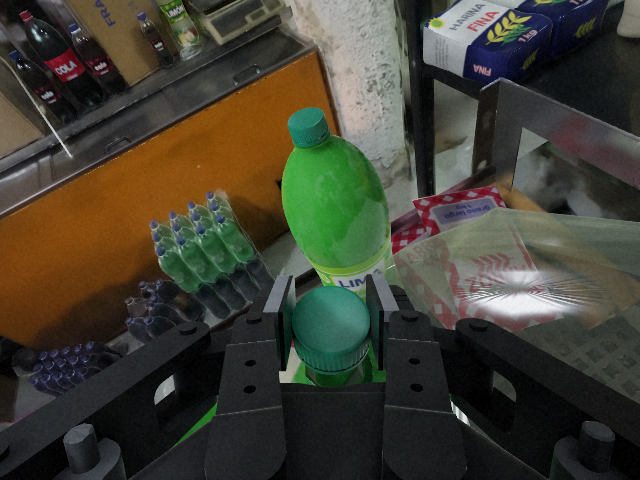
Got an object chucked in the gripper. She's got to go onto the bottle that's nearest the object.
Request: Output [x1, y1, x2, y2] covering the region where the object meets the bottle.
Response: [270, 250, 430, 410]
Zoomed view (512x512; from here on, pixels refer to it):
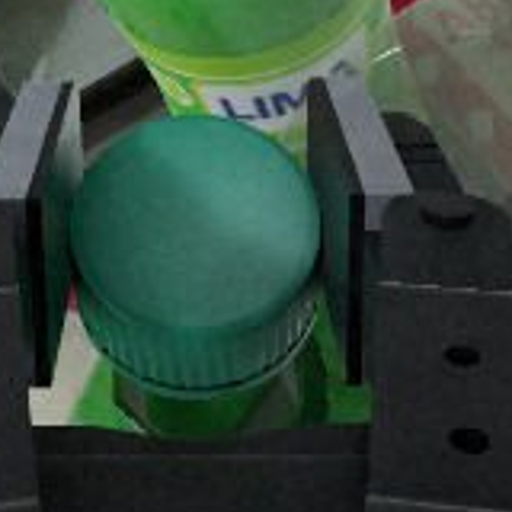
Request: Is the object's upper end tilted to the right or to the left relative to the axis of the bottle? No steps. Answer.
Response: Right
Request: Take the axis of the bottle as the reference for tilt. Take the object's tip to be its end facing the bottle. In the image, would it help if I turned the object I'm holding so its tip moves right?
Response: Yes
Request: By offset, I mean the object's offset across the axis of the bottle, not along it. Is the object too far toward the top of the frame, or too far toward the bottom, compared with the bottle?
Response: Too far toward the top
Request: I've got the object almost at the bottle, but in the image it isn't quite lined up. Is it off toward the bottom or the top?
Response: top
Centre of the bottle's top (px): (194, 354)
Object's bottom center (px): (197, 278)
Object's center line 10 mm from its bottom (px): (195, 241)
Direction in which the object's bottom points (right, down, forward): [0.04, 0.65, 0.76]
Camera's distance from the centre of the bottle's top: 17.3 cm
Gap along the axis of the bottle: 0.019 m
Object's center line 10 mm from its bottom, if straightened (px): (177, 244)
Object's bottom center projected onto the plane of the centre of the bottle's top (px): (229, 334)
